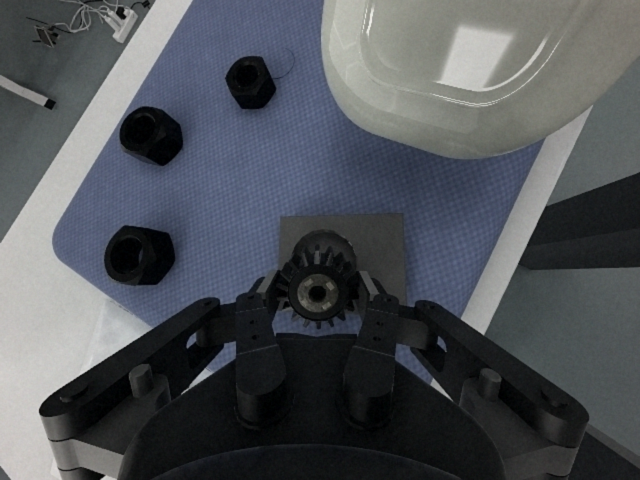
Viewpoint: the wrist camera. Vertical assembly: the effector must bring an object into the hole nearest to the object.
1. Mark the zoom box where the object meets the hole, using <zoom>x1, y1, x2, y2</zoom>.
<zoom>240, 210, 440, 410</zoom>
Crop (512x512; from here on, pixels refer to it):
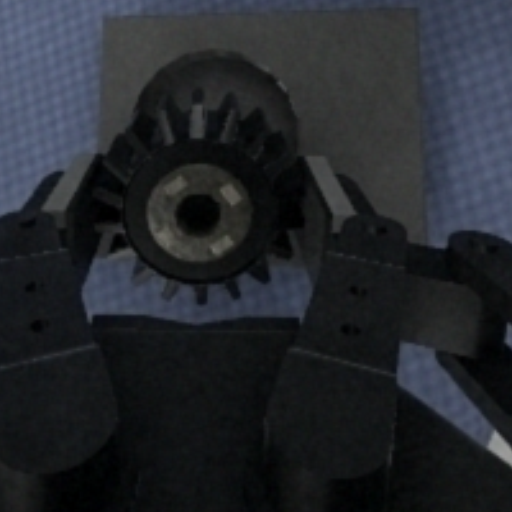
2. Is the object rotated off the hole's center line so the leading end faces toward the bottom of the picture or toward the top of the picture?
Up
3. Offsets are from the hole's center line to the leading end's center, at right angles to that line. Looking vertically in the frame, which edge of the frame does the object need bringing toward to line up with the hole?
The top edge
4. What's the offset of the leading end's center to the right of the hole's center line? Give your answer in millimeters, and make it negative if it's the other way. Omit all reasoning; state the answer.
-0.4
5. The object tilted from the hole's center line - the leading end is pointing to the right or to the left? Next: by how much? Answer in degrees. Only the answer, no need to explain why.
Left, 9.2°
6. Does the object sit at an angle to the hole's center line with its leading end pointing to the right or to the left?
Left
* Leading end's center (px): (200, 179)
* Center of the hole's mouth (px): (211, 133)
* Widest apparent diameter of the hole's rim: 173 px
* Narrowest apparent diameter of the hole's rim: 167 px
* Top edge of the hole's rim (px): (211, 48)
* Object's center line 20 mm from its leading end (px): (199, 210)
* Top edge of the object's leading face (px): (200, 87)
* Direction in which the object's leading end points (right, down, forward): [0.00, -0.19, 0.98]
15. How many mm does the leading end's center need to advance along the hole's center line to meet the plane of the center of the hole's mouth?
Unclear when looking along the axis: about 5 to 23 mm. A look from the side would help.
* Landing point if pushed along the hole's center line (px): (210, 178)
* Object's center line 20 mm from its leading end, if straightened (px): (185, 182)
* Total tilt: 22.1°
